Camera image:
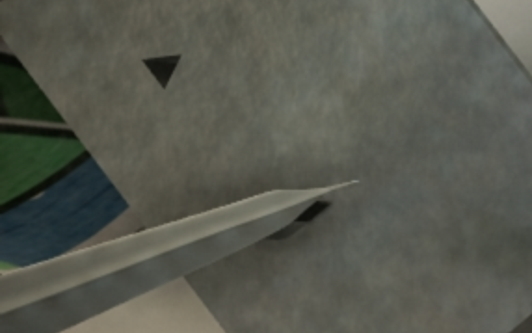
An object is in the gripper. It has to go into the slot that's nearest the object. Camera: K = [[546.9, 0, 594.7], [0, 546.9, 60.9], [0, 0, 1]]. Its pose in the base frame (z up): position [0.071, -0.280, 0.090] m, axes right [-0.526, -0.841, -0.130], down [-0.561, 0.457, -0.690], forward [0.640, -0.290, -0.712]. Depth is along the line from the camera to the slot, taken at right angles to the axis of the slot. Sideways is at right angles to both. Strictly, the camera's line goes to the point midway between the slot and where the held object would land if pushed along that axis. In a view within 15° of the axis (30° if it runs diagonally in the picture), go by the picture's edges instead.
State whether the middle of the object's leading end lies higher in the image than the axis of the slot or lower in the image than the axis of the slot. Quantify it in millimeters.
higher, 1.2 mm

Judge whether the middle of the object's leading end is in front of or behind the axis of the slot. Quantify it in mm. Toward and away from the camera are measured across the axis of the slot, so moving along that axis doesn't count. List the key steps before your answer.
Leading end at (307, 196), slot at (277, 218)
Gap along the axis ≈ 5.8 mm
Pushed straight in, it lands at (326, 189)
Its miss has a component of 55.7 px toward the viewer
Scale that way ≈ 7.88 px/mm
Offset = 55.7 / 7.88 = 7.1 mm
So: in front, 7.1 mm

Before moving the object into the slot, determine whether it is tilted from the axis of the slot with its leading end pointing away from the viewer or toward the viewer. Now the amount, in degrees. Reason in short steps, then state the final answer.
Leading end at (307, 196)
30 mm back along its center line: (115, 267)
If it were straight, that would be at (120, 267)
The difference has a component of 5.5 px away from the viewer
At about 15.67 px/mm, that's 5.5 / 15.67 = 0.4 mm
Its rear end leans asin(0.4 / 30) = 1° that way, so its leading end points toward the viewer
So: toward, 1 deg

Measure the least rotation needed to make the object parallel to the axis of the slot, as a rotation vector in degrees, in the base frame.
[0, 0, 0]

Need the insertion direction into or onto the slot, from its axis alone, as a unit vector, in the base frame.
[0.64, -0.18, -0.75]

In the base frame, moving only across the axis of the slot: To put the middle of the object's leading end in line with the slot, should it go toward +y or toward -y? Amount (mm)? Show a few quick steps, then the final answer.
Move toward the bottom of the picture ≈ 1.2 mm, along [-0.74, 0.12, -0.66]
Move away from the viewer ≈ 7.1 mm, along [0.21, 0.98, -0.05]
y: 1.2 × 0.12 + 7.1 × 0.98 = 7.1 mm
So: +y, 7.1 mm

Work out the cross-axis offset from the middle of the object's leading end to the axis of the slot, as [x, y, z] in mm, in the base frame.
[0.6, 7.0, -1.1]

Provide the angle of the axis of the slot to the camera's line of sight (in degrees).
27 deg
